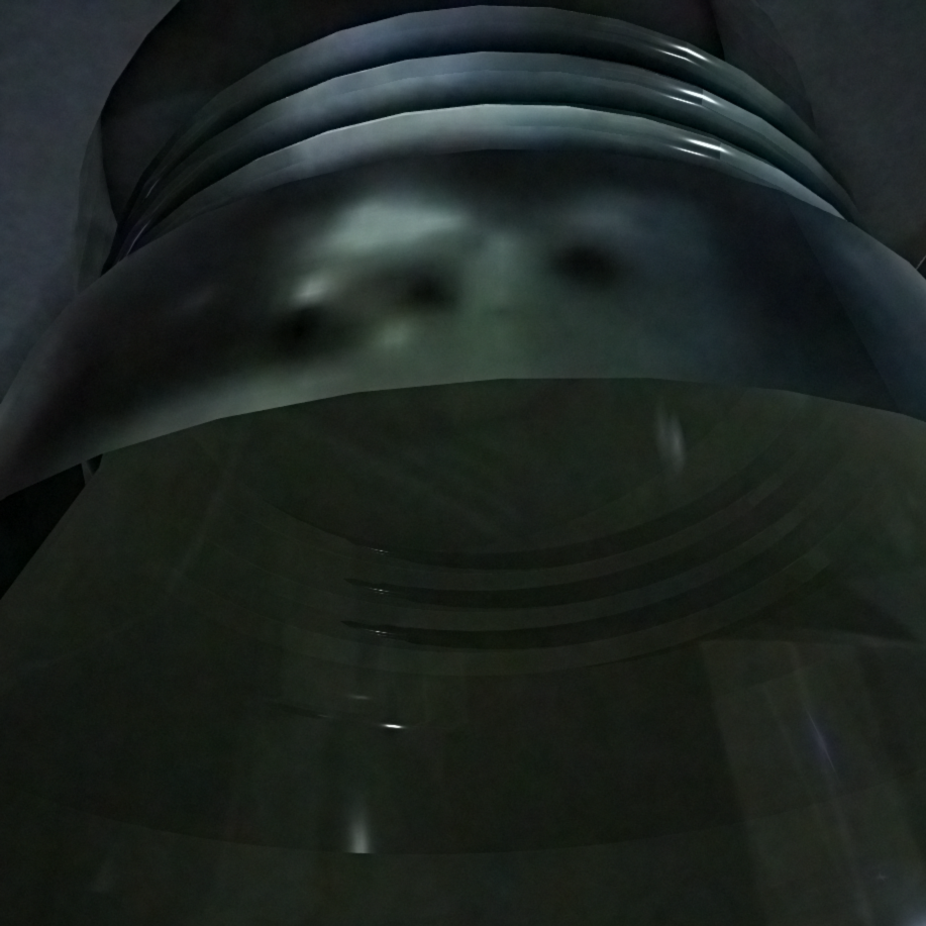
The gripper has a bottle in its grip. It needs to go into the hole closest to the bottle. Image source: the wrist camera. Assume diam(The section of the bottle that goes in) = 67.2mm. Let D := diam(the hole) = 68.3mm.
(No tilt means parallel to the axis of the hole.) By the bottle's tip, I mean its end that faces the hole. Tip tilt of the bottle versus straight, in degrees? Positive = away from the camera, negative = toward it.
-5°
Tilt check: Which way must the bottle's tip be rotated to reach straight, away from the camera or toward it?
The tip must be rotated 5° away from the camera.
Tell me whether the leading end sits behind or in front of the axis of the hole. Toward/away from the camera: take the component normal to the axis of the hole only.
In front
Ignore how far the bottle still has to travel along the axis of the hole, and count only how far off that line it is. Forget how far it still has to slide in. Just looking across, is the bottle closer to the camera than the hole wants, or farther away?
closer
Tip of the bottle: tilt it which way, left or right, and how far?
11° to the left
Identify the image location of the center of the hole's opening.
[475, 323]
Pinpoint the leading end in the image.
[496, 379]
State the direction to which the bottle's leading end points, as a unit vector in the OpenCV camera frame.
[-0.05, -0.83, 0.55]
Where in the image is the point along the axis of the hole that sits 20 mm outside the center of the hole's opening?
[522, 472]
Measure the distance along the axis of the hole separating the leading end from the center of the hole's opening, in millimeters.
9.1
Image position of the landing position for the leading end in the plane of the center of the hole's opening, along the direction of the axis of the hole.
[476, 317]
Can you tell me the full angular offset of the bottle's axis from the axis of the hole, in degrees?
12
